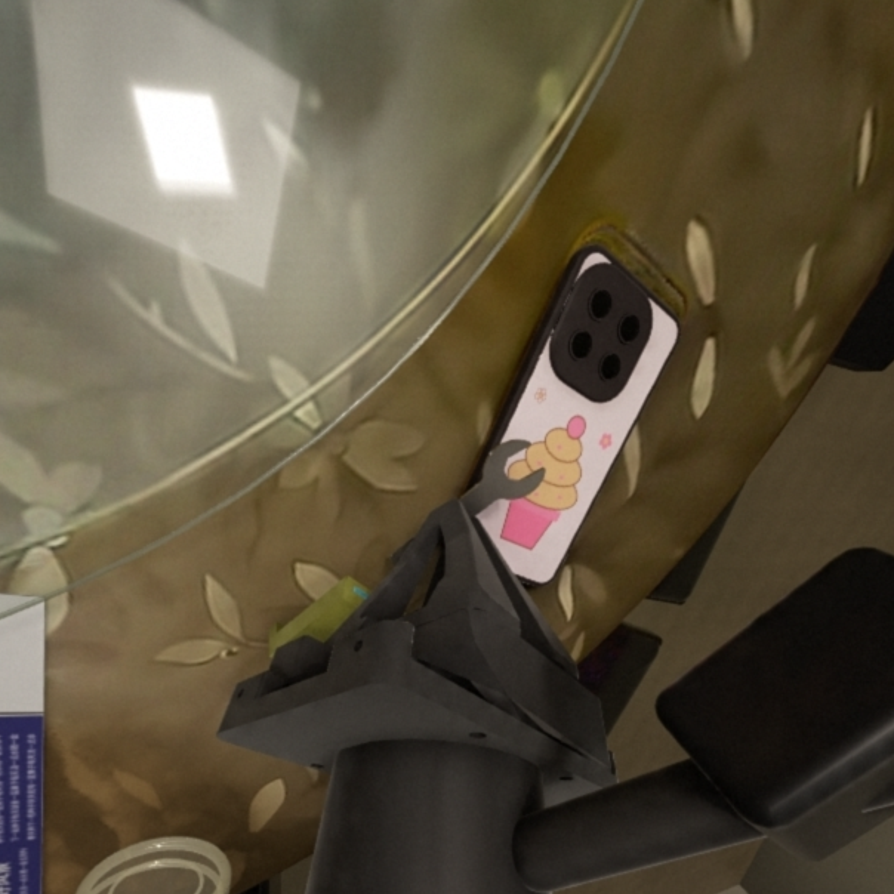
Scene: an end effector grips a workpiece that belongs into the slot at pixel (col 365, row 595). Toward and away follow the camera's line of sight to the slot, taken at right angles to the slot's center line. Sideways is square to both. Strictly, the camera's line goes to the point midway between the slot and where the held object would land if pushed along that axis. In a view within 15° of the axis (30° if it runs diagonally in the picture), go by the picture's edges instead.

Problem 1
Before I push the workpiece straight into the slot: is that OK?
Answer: No. Tilt the workpiece's tail end 7° towards the camera, pivoting on its leading end. Shift the workpiece 3.3 mm down in the image and 12.5 mm towards the camera. Then slide it straight in.

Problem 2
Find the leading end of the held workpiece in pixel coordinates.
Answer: (394, 564)

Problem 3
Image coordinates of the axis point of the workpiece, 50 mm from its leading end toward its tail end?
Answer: (480, 496)

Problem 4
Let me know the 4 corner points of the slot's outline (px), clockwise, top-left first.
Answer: (355, 587), (375, 600), (375, 604), (355, 591)

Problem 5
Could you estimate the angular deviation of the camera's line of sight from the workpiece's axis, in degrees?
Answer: 66°

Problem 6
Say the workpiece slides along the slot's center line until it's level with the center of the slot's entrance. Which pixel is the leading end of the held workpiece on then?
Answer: (373, 580)
